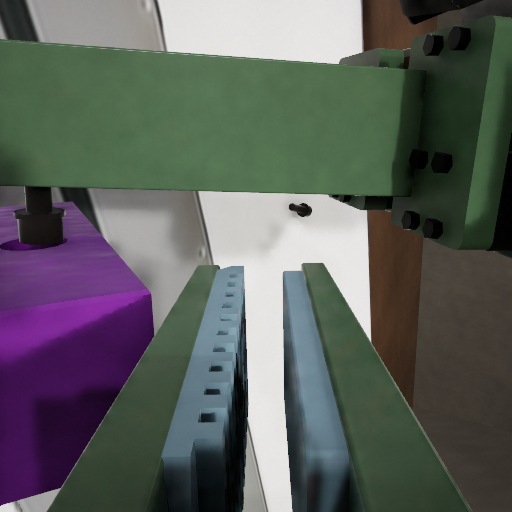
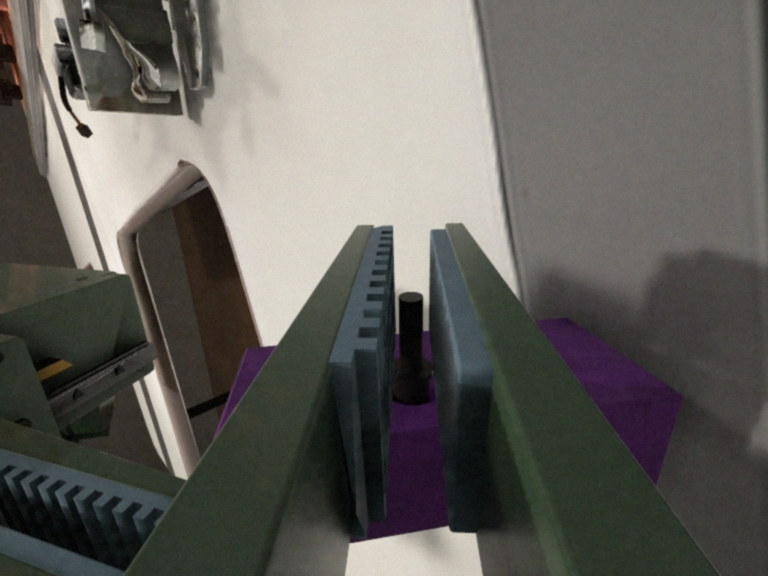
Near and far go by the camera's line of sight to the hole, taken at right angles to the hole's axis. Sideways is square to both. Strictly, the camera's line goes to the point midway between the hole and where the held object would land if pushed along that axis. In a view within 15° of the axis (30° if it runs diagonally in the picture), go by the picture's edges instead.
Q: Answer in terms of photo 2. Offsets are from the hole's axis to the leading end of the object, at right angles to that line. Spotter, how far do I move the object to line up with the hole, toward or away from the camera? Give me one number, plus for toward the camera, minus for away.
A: -2 mm

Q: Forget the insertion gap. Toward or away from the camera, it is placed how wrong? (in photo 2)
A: Too much toward the camera

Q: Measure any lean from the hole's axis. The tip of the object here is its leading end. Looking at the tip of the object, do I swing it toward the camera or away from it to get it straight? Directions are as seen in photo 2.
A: Toward

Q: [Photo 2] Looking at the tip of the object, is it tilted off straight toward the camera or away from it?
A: Away

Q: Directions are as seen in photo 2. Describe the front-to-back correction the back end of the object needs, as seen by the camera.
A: Leaning away from the camera
